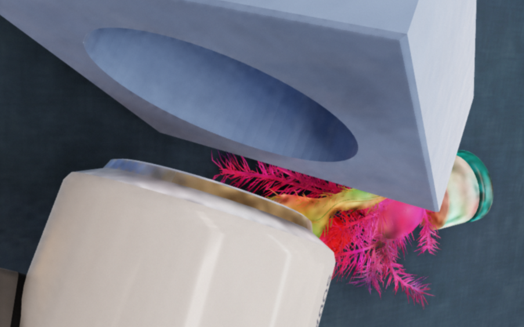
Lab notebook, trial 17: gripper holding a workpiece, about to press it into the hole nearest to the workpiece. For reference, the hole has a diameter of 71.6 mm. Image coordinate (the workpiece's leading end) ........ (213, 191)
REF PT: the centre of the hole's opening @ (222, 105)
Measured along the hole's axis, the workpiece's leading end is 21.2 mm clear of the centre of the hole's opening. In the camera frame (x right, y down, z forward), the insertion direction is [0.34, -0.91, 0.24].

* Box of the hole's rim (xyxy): [83, 27, 358, 161]
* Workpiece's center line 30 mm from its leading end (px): (173, 314)
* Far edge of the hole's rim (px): (213, 132)
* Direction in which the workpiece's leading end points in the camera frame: [0.28, -0.94, 0.21]
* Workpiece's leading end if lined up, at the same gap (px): (190, 182)
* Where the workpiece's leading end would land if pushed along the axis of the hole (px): (244, 113)
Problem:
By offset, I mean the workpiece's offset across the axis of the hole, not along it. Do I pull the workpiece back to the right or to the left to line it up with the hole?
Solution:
left
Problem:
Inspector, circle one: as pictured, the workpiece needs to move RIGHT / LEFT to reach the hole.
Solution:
Left
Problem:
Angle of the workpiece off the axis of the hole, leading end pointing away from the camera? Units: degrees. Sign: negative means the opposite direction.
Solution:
-1
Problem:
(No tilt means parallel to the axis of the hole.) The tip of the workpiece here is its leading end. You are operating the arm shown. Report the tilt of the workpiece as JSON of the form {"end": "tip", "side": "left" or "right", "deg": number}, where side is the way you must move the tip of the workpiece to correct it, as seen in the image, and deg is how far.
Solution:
{"end": "tip", "side": "right", "deg": 4}
